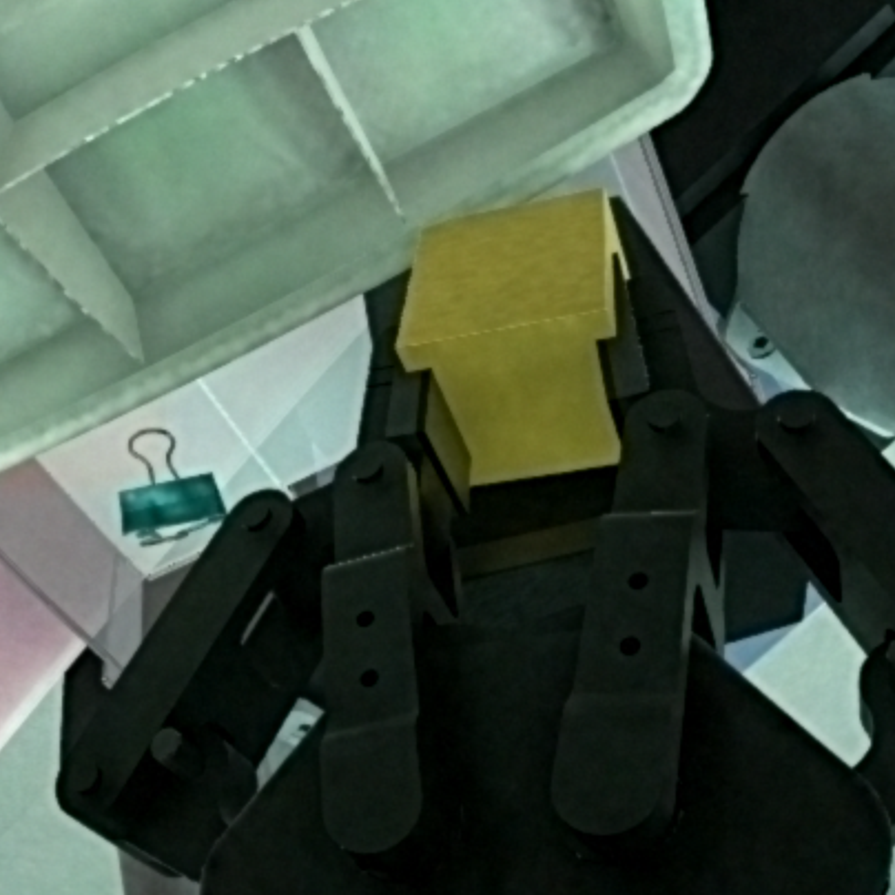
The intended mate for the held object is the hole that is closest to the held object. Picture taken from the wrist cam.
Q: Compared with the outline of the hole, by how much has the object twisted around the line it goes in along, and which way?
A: Clockwise, 17°.
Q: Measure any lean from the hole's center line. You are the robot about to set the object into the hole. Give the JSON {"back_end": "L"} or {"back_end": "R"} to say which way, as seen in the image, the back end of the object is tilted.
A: {"back_end": "L"}
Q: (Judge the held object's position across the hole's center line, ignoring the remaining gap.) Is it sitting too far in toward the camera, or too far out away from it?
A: Too far out away from it
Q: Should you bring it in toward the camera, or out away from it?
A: In toward the camera
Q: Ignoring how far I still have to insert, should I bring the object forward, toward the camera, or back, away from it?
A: I should bring it forward.
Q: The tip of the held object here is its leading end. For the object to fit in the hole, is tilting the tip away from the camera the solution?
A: No
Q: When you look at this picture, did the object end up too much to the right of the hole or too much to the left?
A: right
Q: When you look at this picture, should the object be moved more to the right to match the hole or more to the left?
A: left
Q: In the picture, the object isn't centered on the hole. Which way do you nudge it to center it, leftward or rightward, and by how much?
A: Leftward, 7 mm
